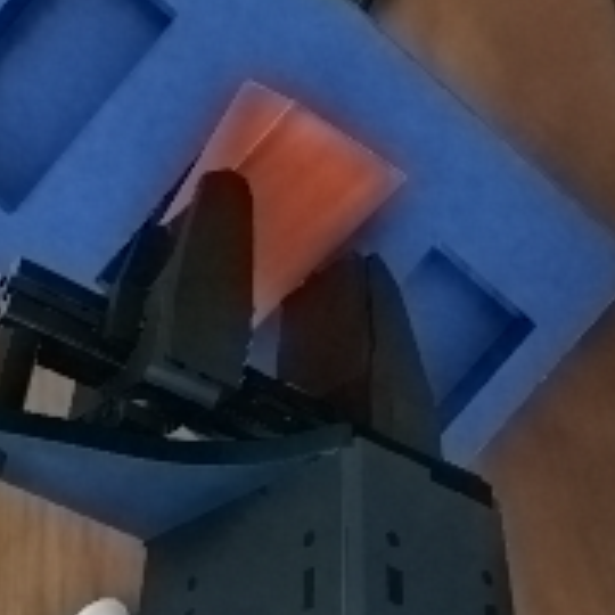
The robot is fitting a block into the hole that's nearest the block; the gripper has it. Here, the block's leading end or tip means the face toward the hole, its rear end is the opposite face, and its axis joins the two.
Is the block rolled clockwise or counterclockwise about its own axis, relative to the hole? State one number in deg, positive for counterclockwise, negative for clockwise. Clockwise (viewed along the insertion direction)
+10
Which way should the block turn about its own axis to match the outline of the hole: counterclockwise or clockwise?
Clockwise
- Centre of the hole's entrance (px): x=225, y=227
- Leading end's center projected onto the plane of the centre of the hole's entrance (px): x=227, y=227
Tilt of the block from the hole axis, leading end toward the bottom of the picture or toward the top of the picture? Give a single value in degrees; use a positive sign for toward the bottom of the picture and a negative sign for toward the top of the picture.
-16
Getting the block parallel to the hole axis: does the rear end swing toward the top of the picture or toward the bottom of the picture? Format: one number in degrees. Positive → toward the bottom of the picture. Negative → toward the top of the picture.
-16
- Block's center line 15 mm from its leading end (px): x=251, y=251
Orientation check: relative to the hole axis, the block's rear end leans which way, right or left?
Right
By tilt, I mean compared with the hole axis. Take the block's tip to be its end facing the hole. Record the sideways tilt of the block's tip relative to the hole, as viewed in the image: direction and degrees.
Left, 15°
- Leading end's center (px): x=228, y=228
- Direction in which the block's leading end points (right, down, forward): [-0.28, -0.36, 0.89]
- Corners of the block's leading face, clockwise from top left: x=245, y=77, x=350, y=146, x=214, y=361, x=105, y=311
